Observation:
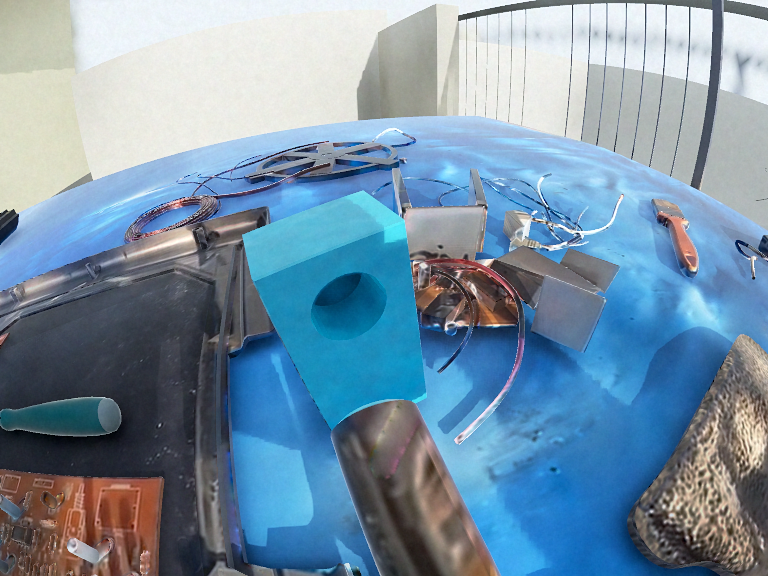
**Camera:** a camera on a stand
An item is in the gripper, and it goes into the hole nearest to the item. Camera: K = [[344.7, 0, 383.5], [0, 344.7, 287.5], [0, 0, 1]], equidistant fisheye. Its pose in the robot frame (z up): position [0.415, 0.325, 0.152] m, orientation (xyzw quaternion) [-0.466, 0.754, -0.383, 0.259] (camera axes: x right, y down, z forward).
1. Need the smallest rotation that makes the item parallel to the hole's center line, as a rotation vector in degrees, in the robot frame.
[0, 11, 5]

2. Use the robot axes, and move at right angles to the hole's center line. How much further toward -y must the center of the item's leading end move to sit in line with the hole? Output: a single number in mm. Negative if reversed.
7.2

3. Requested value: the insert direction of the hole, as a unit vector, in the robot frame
[1.00, 0.00, 0.00]

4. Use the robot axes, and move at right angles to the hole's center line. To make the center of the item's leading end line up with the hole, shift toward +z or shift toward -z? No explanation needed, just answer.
+z

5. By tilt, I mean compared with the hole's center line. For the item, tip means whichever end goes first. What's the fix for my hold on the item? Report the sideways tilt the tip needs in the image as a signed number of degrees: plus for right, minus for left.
-8°

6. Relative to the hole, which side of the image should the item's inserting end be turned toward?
Left

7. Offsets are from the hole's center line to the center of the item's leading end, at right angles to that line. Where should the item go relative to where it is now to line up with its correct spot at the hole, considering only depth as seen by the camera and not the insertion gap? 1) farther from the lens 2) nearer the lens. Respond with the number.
2

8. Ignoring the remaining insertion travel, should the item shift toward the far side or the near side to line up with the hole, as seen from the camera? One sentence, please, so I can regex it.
It should shift toward the near side.

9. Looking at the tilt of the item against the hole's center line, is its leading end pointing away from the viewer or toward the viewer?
Toward

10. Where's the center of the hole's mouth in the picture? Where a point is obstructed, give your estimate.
[350, 308]

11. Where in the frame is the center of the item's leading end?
[372, 417]

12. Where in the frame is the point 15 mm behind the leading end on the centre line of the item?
[401, 489]

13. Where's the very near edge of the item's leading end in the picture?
[358, 402]

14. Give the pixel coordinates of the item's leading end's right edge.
[413, 398]

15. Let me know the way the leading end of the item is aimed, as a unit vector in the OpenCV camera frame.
[-0.35, -0.67, 0.65]

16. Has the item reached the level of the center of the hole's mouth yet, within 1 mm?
No

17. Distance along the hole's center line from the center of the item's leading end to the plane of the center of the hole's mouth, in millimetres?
29.0 mm

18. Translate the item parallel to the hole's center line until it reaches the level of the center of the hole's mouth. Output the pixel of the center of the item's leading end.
[324, 327]
